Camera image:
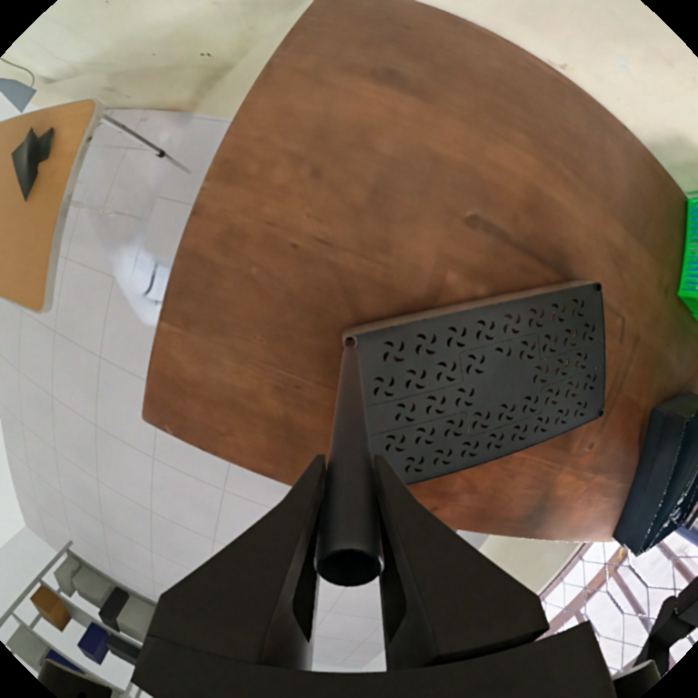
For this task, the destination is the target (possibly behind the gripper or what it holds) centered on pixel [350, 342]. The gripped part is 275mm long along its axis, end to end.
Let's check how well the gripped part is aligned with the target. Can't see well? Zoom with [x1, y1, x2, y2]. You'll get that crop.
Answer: [300, 280, 400, 380]
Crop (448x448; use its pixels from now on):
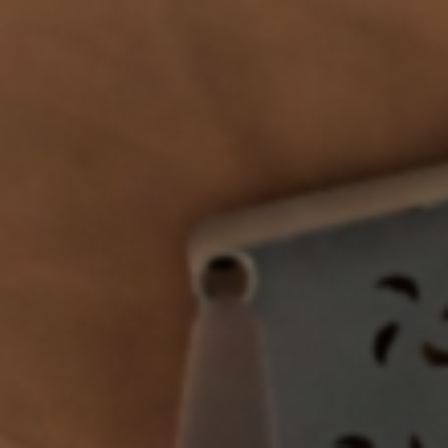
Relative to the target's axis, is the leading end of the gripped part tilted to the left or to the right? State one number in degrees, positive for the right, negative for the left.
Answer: 1
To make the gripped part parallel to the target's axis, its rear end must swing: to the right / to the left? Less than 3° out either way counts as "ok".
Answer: ok
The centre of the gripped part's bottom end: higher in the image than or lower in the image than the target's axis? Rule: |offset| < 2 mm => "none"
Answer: lower
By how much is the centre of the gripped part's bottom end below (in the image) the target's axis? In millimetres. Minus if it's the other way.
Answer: 4.3
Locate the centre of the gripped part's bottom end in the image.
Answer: (227, 321)
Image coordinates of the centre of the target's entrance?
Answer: (224, 280)
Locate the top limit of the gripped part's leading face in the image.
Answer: (227, 294)
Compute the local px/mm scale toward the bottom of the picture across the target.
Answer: 3.8
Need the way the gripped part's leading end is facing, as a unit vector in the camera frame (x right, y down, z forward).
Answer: [0.01, -0.17, 0.99]
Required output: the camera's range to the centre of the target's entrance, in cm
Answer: 36.2 cm
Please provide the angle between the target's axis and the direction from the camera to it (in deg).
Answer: 9°
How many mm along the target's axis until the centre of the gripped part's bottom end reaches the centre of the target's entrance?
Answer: Unclear from nearly end-on: about 8 to 45 mm. A look from the side would help.
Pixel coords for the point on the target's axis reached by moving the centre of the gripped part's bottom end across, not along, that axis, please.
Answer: (227, 303)
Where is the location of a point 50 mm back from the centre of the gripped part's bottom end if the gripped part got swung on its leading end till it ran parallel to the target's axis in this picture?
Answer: (233, 368)
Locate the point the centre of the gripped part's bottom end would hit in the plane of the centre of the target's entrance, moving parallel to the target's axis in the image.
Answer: (224, 296)
